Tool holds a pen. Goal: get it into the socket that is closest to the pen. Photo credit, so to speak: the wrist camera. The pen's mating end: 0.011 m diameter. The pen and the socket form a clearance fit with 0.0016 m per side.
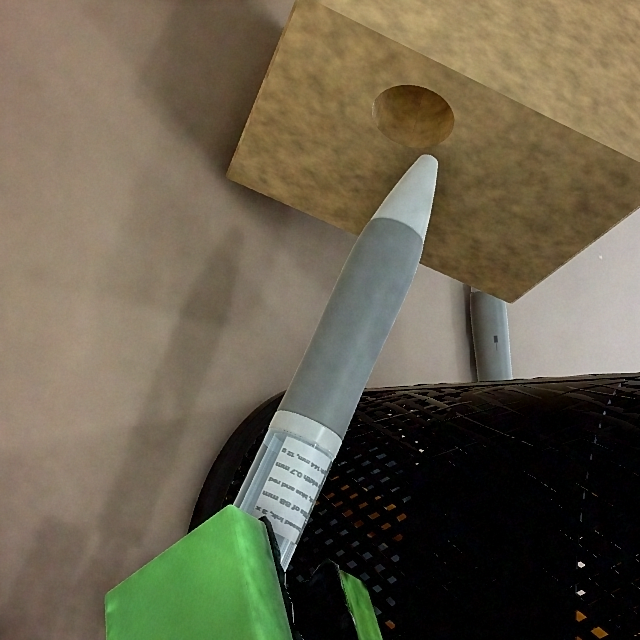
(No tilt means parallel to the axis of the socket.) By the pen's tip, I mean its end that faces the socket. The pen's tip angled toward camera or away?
toward

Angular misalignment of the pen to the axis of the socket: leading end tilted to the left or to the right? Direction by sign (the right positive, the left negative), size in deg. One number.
8.2

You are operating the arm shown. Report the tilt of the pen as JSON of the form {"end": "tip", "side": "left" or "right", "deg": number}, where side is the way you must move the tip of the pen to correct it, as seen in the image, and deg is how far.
{"end": "tip", "side": "left", "deg": 8.2}

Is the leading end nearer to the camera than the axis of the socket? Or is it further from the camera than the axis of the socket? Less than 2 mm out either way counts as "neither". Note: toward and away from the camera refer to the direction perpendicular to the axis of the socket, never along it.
Further

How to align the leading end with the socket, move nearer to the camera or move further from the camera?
Nearer

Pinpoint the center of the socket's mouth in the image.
(412, 117)

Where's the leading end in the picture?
(429, 160)

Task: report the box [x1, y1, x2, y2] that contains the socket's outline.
[372, 85, 454, 147]

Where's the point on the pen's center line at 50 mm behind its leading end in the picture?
(309, 424)

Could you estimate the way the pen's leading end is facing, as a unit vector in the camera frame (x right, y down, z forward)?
[0.40, -0.85, 0.34]

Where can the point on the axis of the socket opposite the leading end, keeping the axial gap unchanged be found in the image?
(406, 139)

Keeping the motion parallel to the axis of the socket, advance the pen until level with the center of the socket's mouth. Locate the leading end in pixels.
(434, 138)
